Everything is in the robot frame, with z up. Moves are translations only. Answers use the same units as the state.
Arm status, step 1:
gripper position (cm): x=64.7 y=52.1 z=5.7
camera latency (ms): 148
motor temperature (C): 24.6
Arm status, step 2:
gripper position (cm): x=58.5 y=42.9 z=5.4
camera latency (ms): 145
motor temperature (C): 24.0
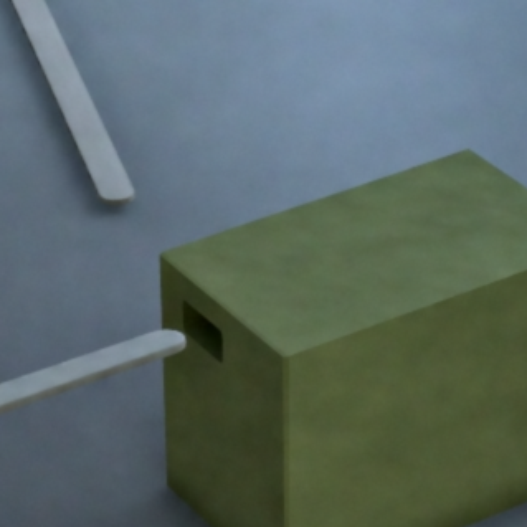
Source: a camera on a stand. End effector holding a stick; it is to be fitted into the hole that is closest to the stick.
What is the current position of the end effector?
x=58.5 y=42.9 z=5.4
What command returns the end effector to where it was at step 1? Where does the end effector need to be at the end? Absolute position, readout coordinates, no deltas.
x=64.7 y=52.1 z=5.7
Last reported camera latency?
145 ms
